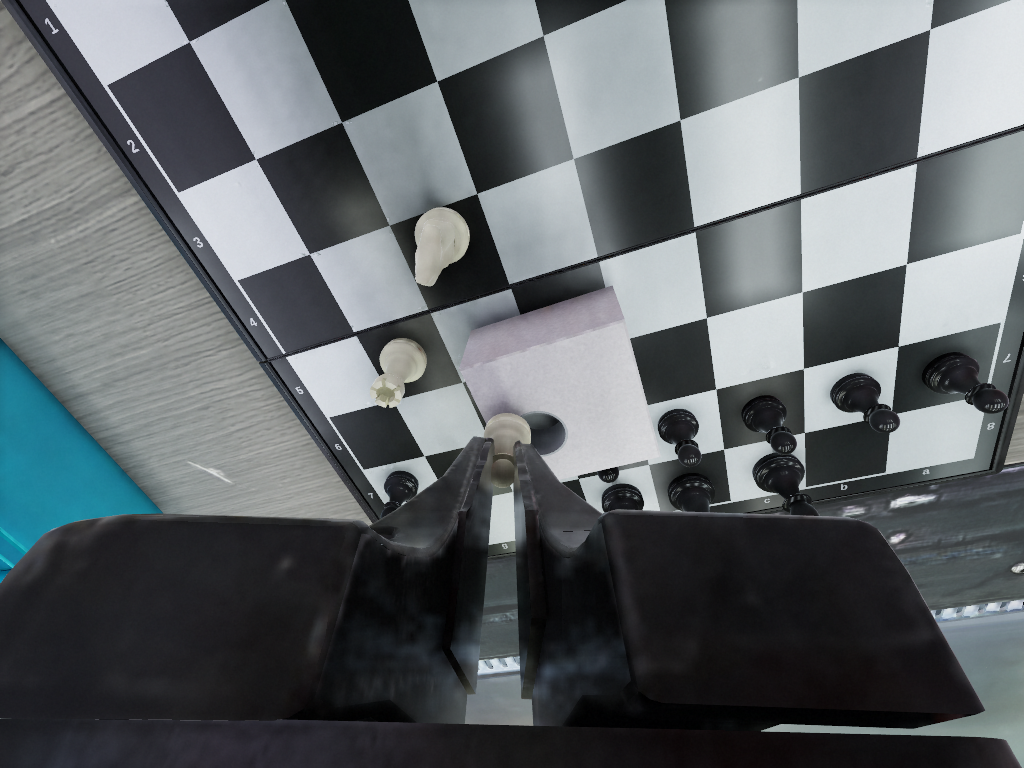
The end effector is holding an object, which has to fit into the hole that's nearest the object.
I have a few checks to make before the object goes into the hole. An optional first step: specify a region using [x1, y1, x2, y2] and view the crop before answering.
[440, 350, 660, 570]
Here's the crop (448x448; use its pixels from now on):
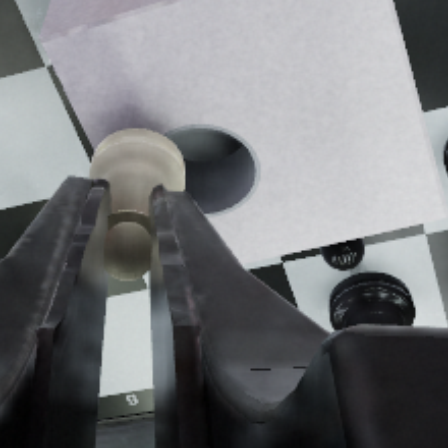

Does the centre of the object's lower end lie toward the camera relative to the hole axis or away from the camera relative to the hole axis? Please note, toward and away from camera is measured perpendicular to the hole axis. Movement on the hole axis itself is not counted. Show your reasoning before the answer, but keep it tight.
Leading end at (138, 163), hole at (201, 172)
Gap along the axis ≈ 2.9 mm
Pushed straight in, it lands at (139, 153)
Its miss has a component of 15.2 px toward the camera
Scale that way ≈ 4.65 px/mm
Offset = 15.2 / 4.65 = 3.3 mm
So: toward

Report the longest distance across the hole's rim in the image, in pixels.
109 px

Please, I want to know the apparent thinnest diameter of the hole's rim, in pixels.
85 px

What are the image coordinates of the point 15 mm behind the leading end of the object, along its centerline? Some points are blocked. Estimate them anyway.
(130, 225)

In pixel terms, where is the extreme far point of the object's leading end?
(137, 199)

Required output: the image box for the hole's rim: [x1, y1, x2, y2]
[146, 128, 255, 213]

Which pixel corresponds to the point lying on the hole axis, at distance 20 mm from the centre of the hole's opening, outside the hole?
(199, 253)

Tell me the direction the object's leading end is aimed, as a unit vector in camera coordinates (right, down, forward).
[0.07, -0.55, 0.83]
